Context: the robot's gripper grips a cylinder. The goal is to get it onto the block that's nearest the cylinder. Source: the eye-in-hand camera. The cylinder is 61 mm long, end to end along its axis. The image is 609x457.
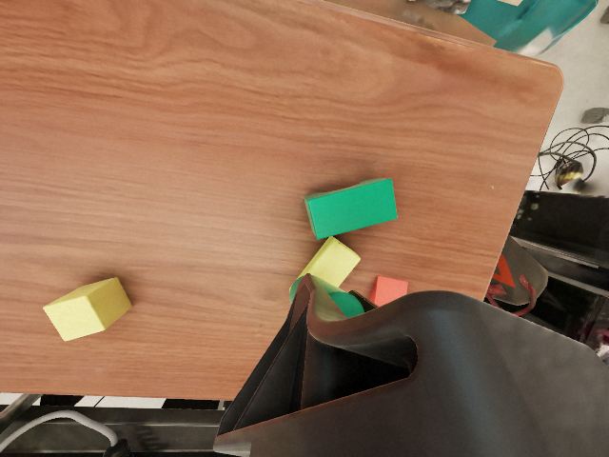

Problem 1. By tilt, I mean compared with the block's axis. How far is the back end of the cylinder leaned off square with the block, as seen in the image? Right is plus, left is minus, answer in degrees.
12.5°

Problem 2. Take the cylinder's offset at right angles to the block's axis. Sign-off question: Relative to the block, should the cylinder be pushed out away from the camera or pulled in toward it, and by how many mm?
In toward the camera, 3.4 mm

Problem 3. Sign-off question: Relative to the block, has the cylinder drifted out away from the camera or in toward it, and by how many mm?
Out away from the camera, 3.4 mm

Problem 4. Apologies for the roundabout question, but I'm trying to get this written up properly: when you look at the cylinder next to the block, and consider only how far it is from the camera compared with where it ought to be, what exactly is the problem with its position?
It's too far from the camera

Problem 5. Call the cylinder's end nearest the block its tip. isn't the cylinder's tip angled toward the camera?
no

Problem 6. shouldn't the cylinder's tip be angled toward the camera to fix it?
yes

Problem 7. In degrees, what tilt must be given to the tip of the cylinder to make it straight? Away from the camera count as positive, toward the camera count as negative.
-13.1°

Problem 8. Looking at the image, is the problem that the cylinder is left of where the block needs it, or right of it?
It's left of it.

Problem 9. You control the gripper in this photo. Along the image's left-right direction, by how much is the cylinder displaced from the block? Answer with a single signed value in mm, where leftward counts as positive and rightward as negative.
+16.2 mm
